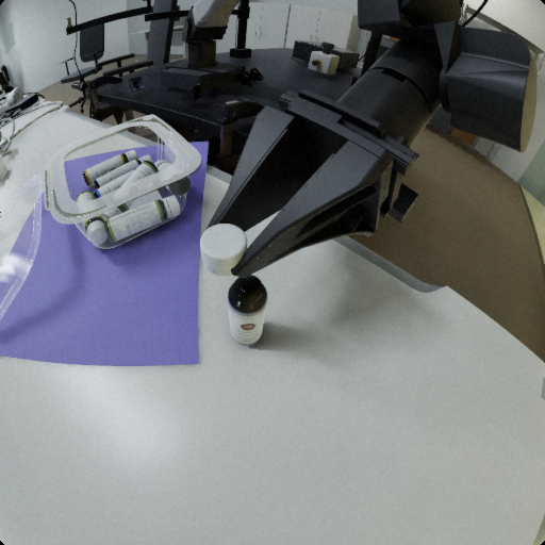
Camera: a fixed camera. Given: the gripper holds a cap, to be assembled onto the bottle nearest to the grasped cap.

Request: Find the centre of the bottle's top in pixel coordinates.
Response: x=248, y=286
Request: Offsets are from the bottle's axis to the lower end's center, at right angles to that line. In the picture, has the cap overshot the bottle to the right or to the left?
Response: It has overshot to the left.
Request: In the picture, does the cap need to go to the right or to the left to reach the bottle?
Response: It needs to go to the right.
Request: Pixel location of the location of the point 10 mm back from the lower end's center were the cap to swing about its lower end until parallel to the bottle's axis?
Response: x=223, y=244
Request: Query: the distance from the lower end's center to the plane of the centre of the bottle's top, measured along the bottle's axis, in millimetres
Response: 23.8
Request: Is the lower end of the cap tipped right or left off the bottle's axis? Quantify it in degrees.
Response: 0.6° left
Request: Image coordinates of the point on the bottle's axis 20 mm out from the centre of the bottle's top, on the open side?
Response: x=249, y=265
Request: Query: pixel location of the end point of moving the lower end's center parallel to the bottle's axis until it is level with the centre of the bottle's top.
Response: x=226, y=284
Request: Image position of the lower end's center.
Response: x=224, y=258
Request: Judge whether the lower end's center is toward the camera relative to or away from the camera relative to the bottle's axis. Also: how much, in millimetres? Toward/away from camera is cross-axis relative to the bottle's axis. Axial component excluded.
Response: 1.6 mm away
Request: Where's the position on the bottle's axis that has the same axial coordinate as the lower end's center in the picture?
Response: x=249, y=260
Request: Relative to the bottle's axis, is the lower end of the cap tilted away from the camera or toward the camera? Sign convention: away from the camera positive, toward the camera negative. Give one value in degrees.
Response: 0.0
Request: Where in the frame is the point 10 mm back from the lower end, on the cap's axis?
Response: x=223, y=244
